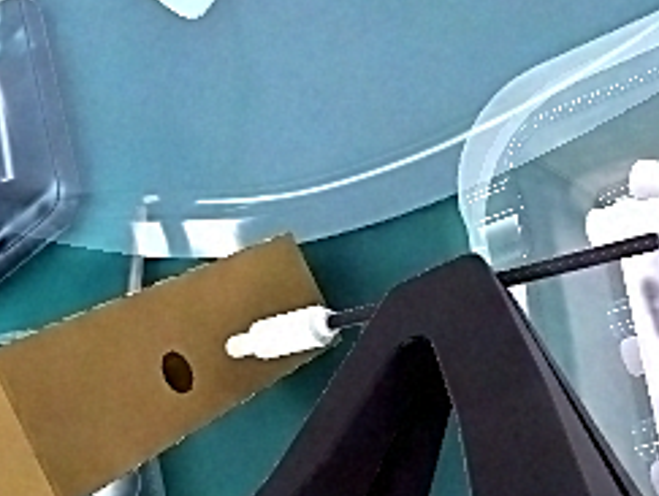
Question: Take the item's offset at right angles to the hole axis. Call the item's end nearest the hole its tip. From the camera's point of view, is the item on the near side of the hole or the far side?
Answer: The far side.
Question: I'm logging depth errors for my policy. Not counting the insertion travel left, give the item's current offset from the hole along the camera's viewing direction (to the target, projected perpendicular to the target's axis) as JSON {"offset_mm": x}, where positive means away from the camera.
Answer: {"offset_mm": 6}
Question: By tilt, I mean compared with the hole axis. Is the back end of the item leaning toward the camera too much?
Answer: Yes
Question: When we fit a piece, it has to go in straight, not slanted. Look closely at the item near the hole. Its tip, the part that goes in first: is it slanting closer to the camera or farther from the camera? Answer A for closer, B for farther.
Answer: B
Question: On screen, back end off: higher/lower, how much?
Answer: Lower, 8°
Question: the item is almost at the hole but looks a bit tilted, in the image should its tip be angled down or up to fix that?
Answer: its tip should be angled down.
